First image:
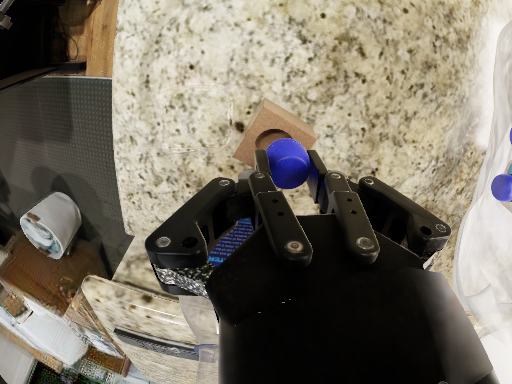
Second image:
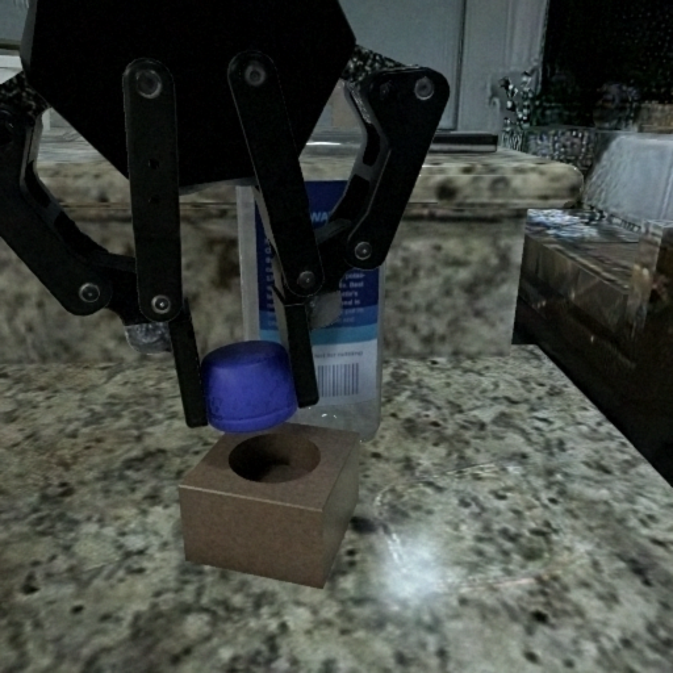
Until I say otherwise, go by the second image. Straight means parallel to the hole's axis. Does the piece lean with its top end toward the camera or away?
away
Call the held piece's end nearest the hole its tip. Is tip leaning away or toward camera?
toward
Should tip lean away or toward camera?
away
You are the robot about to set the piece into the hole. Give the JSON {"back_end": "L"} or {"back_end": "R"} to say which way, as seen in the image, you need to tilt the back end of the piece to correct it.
{"back_end": "R"}
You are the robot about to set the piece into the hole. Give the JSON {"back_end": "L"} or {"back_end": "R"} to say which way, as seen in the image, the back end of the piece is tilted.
{"back_end": "L"}
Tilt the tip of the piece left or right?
Left
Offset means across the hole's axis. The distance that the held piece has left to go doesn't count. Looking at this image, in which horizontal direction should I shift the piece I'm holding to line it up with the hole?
To the right.
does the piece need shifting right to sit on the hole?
yes
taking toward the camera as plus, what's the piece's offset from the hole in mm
+3 mm
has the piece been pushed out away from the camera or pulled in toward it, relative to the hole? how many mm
pulled in toward the camera, 3 mm
